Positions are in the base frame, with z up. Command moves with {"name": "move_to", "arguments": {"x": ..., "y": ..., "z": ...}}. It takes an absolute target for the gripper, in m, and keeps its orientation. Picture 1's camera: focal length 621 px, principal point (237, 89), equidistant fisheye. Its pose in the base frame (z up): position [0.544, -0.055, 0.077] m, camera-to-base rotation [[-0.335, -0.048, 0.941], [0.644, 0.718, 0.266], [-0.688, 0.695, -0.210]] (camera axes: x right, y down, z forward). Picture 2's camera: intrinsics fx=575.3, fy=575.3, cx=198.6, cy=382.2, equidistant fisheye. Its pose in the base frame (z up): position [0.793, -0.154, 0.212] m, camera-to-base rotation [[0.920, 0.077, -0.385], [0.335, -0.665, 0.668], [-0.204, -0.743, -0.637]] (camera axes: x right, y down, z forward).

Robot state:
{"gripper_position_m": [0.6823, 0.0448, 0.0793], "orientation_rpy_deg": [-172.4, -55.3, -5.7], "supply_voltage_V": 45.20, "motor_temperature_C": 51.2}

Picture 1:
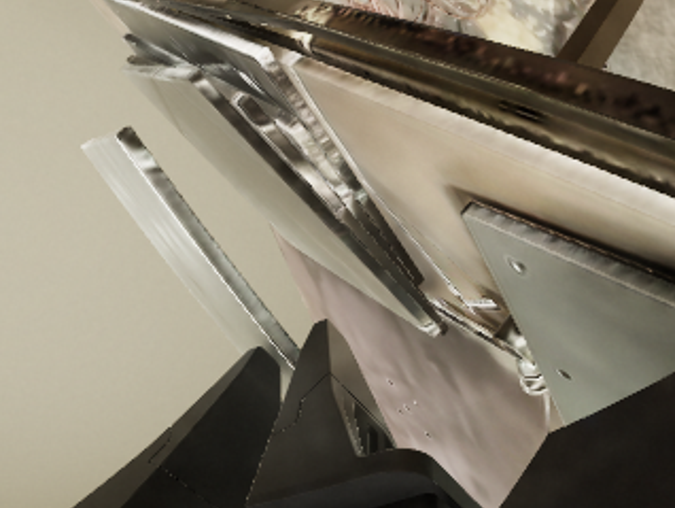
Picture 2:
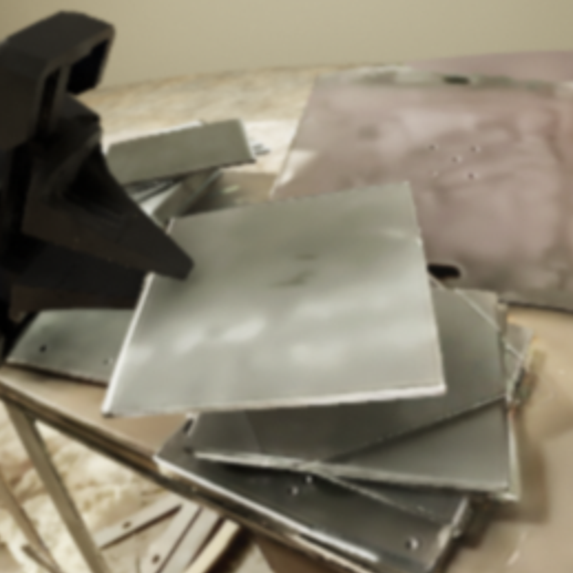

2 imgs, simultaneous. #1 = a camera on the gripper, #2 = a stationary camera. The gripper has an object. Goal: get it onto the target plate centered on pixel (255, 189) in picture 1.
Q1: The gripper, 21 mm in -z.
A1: {"name": "move_to", "arguments": {"x": 0.6823, "y": 0.0448, "z": 0.0583}}
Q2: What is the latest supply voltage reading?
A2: 45.20 V
